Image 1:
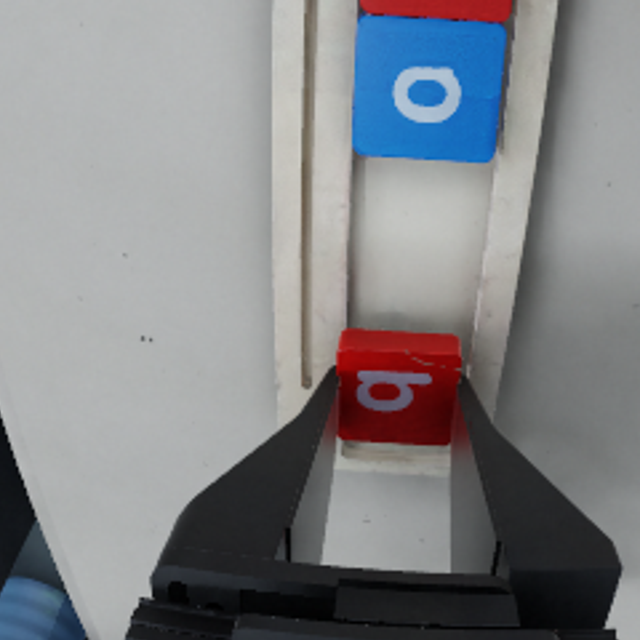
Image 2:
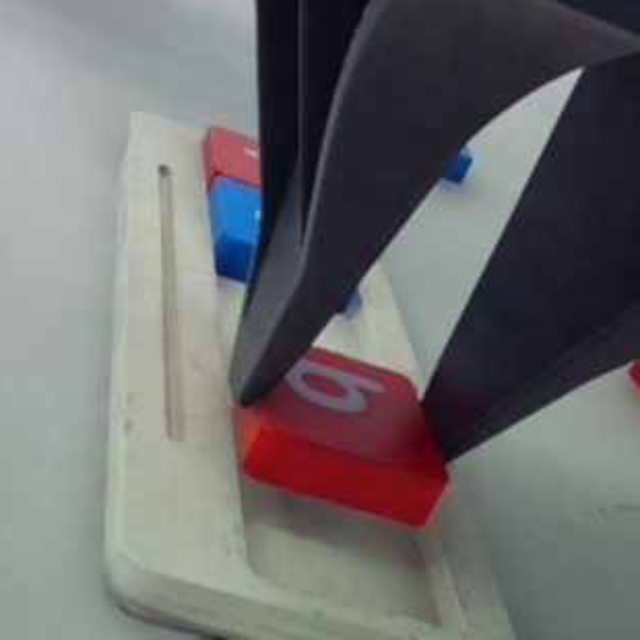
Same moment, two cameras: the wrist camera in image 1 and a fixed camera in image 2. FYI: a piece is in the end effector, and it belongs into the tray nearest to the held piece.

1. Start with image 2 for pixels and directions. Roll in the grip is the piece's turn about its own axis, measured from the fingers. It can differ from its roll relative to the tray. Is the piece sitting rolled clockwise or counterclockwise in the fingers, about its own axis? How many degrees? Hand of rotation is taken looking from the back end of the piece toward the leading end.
1 degree counterclockwise
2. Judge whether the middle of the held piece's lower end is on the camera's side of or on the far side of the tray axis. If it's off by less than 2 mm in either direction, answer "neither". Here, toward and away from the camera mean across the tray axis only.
camera's side
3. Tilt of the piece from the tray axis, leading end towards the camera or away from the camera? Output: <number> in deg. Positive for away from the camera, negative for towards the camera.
-1
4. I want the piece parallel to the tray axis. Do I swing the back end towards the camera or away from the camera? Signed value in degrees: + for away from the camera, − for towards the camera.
-1
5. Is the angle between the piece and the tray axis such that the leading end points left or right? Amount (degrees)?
0 degrees
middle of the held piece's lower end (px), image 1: (397, 378)
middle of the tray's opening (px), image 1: (410, 323)
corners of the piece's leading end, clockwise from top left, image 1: (339, 326), (461, 334), (450, 425), (339, 418)
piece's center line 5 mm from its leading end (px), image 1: (397, 390)
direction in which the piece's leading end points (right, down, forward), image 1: [0.01, -0.43, 0.91]
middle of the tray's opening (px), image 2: (316, 402)
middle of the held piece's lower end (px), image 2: (322, 445)
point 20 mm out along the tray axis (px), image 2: (363, 308)
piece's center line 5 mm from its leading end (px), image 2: (334, 421)
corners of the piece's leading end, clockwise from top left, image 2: (226, 367), (390, 418), (427, 531), (241, 477)
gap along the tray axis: 2.1 mm
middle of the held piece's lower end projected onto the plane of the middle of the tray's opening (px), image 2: (316, 455)
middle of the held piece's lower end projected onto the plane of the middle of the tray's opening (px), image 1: (398, 374)
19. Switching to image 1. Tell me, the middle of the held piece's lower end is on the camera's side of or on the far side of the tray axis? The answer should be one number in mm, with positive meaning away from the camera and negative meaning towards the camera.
16.9
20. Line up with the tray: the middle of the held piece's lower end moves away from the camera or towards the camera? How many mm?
16.9 mm towards
